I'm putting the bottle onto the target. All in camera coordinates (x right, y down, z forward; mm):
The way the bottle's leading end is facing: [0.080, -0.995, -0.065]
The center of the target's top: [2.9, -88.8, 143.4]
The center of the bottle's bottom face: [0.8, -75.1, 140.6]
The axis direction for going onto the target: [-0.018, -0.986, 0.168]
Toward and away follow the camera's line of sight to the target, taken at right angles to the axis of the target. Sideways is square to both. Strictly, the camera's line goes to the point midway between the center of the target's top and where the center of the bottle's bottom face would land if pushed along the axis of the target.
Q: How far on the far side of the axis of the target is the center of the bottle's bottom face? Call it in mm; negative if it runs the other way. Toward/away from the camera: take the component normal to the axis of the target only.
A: -0.6
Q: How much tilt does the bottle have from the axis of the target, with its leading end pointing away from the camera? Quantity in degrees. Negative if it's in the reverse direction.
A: -13
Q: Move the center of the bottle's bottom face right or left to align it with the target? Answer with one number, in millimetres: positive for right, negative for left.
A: +2.3
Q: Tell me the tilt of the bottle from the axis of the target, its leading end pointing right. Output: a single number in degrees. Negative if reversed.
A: +6
